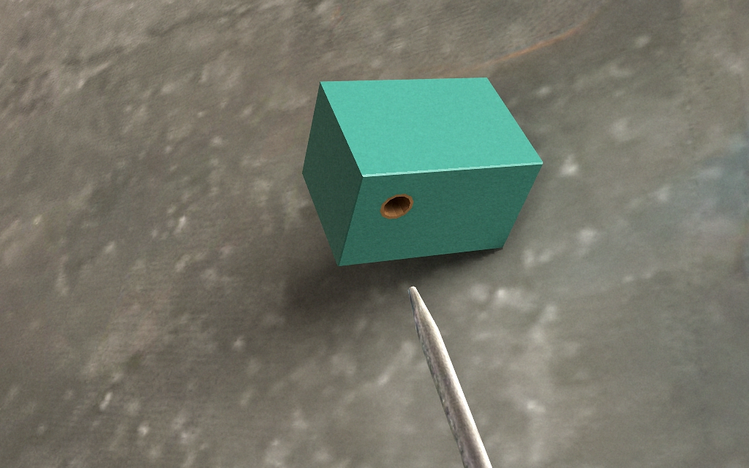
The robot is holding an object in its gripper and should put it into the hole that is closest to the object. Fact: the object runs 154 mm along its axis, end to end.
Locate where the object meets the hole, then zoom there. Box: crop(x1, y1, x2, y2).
crop(280, 110, 540, 370)
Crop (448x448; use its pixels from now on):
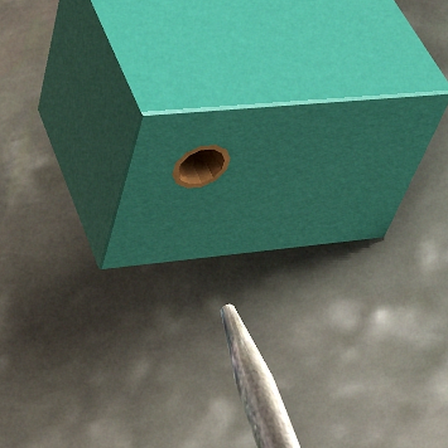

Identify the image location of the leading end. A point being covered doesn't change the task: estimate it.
(227, 309)

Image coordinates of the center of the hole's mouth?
(201, 166)

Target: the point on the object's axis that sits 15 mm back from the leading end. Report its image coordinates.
(257, 390)

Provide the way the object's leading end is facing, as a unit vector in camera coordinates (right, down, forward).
[-0.23, -0.66, 0.71]

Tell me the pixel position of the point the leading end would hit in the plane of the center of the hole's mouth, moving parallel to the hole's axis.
(165, 172)

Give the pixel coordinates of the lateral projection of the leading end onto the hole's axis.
(265, 301)

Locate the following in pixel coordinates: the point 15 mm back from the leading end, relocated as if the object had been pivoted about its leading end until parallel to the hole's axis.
(266, 395)

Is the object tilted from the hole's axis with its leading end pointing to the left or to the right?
Right

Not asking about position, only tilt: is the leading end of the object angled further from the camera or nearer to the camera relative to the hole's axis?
Further

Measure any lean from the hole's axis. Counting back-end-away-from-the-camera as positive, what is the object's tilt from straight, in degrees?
-8 degrees

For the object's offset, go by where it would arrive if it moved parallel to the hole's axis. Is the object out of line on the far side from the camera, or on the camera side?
On the camera side, 2.3 mm.

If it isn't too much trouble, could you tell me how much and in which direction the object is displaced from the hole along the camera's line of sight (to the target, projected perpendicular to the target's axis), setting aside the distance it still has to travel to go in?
2.3 mm toward the camera
